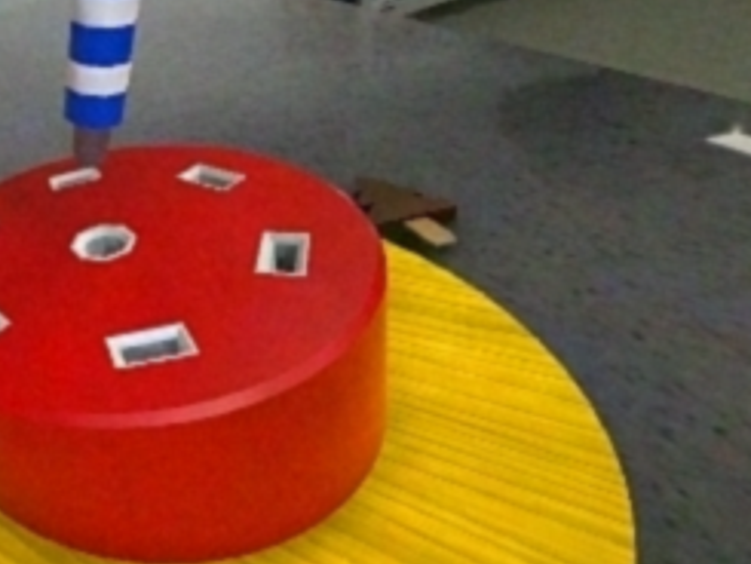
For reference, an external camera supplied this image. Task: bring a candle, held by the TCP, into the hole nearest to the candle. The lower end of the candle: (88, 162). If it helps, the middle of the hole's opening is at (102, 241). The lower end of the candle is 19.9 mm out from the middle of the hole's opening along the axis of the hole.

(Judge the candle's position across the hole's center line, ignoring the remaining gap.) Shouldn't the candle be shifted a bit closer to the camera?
Yes
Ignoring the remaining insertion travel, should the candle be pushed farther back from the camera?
No.
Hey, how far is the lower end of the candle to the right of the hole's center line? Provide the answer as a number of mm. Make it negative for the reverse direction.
1
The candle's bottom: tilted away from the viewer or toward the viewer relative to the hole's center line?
Away
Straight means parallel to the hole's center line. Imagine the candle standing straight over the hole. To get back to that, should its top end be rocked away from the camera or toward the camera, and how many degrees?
Away from the camera, 5 degrees.
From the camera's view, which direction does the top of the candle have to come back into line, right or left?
Left
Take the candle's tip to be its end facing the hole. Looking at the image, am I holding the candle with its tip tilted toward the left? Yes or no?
Yes
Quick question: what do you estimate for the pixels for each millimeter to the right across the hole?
4.4
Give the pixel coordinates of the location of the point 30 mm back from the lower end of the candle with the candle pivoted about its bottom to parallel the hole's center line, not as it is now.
(61, 35)
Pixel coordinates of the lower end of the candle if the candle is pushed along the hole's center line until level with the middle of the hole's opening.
(104, 235)
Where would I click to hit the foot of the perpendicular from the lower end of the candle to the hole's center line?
(86, 168)
